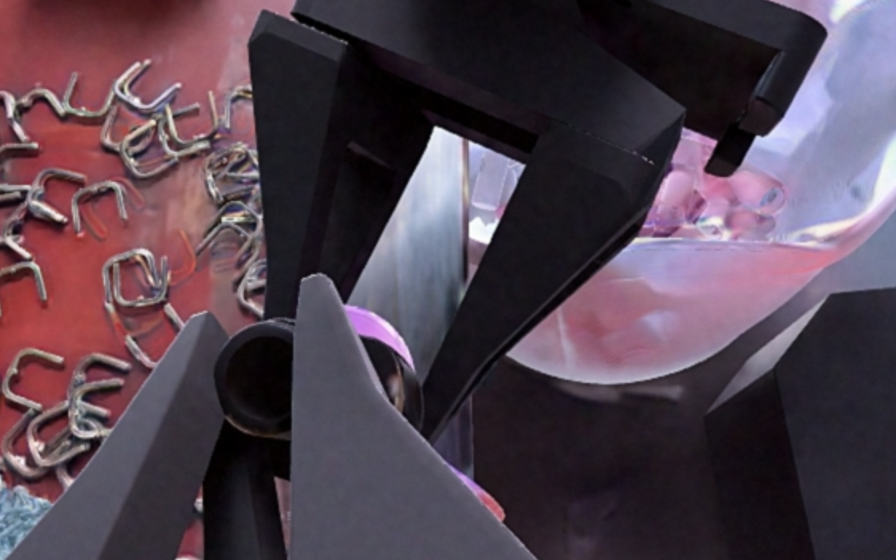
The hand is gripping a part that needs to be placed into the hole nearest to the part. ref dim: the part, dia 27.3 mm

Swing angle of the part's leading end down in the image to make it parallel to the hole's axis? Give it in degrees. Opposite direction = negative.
8
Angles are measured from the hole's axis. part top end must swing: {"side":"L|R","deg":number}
{"side":"R","deg":4}
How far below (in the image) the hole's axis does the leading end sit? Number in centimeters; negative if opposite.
0.71
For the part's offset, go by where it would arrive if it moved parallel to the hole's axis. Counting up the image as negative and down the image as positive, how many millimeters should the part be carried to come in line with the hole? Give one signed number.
-7.1 mm
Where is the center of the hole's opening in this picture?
[336, 378]
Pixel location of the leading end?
[353, 409]
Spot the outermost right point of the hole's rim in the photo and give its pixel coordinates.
[406, 376]
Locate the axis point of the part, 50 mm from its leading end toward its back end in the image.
[272, 380]
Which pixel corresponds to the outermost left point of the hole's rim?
[267, 380]
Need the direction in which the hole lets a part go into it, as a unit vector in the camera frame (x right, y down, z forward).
[0.11, 0.26, 0.96]
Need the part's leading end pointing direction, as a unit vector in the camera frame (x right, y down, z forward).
[0.17, 0.12, 0.98]
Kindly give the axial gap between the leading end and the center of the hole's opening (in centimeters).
0.40 cm
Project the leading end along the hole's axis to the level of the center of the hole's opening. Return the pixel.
[356, 413]
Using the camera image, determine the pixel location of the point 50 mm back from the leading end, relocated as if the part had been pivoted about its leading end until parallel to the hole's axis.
[297, 325]
